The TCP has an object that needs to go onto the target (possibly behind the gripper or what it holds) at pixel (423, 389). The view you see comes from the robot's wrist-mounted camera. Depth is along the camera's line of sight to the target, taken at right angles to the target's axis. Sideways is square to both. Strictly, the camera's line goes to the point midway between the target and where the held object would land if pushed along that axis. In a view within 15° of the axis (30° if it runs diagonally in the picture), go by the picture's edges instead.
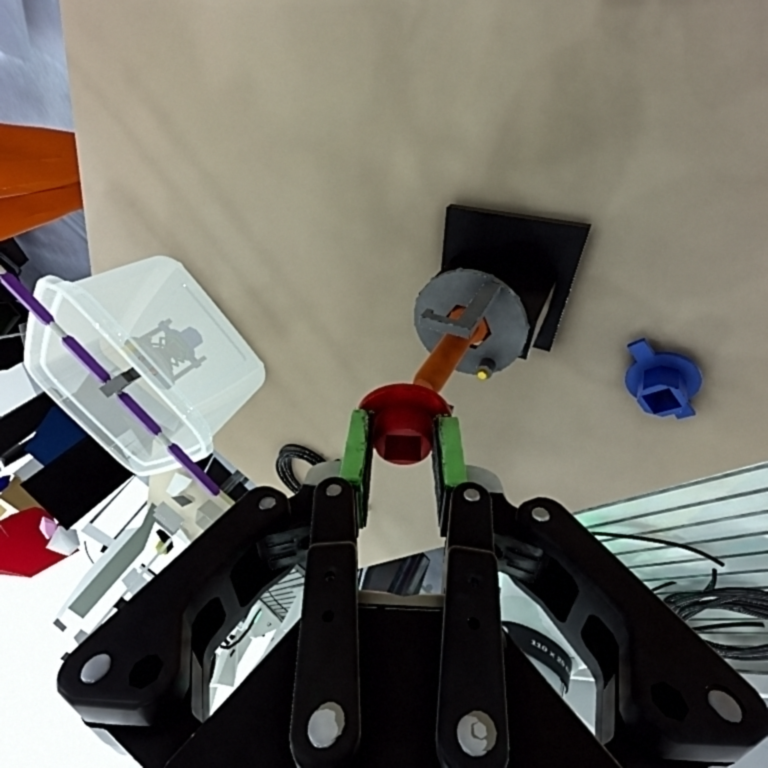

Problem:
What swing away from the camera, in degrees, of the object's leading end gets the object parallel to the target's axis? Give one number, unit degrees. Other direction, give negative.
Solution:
-10
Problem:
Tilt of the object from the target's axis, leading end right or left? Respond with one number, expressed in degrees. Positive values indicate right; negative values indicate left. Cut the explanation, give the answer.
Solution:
-23
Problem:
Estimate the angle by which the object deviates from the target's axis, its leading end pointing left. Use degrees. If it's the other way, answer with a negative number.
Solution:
23
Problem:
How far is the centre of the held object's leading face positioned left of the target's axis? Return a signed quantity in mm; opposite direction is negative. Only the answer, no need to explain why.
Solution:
-0.2
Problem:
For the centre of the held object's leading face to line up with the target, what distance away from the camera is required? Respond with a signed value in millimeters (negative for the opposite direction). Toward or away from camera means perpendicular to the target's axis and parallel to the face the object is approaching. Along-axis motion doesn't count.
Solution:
0.3
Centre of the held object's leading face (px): (403, 418)
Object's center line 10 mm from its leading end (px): (403, 436)
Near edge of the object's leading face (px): (422, 385)
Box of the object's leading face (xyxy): [356, 382, 451, 449]
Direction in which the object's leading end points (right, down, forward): [0.06, -0.65, 0.76]
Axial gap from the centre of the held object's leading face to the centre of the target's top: 20.7 mm
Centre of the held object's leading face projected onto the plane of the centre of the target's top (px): (423, 389)
